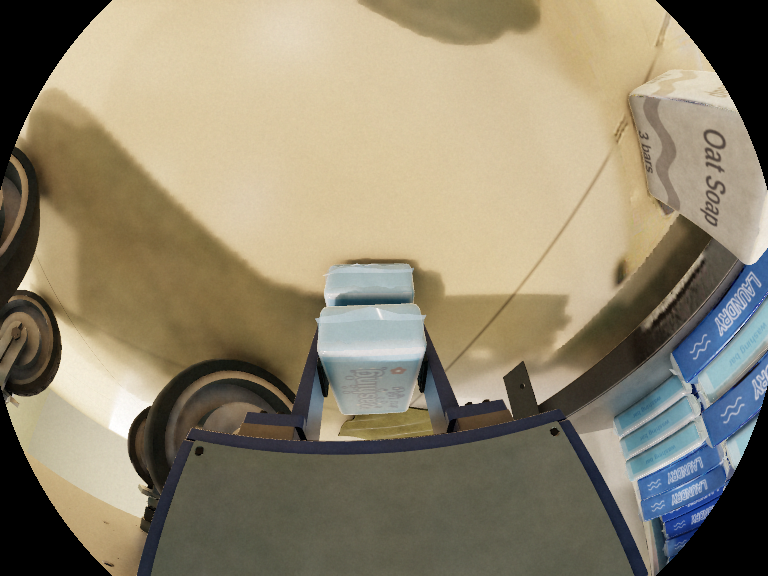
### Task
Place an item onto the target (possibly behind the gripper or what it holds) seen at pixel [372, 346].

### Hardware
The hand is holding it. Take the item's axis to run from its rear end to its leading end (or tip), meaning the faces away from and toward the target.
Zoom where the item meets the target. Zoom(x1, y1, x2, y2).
zoom(260, 220, 470, 430)
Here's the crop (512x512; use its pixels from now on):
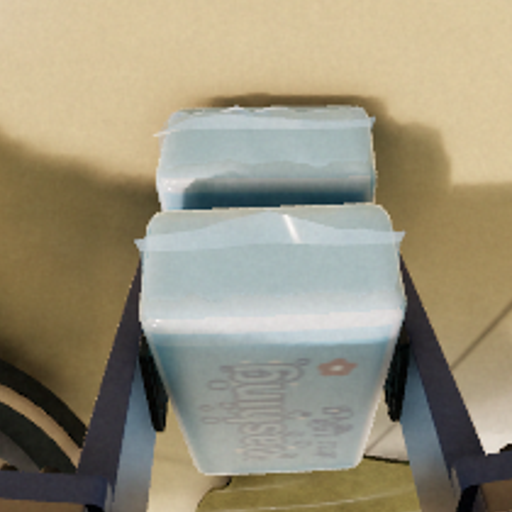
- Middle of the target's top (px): [273, 307]
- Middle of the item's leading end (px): [271, 318]
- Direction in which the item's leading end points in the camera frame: [-0.07, -0.72, 0.69]
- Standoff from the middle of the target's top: 5.8 mm
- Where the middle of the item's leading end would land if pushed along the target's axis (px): [272, 301]
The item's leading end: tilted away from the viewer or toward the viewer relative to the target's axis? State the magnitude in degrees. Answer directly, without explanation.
Toward, 4.0°
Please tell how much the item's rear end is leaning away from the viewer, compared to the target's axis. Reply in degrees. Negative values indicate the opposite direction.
4.0
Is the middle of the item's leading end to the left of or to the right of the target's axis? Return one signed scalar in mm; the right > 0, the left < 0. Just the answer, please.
-0.3
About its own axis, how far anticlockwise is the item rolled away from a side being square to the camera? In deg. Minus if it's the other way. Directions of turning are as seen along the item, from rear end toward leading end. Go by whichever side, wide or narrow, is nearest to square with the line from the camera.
-0.4
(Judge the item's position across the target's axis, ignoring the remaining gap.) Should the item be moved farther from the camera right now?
Yes
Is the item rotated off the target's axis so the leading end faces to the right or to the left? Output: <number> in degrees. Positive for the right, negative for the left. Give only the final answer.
-4.1
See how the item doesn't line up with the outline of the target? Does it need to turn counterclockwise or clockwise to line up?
counterclockwise
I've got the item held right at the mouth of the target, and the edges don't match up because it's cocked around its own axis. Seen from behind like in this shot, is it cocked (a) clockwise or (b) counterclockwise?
a
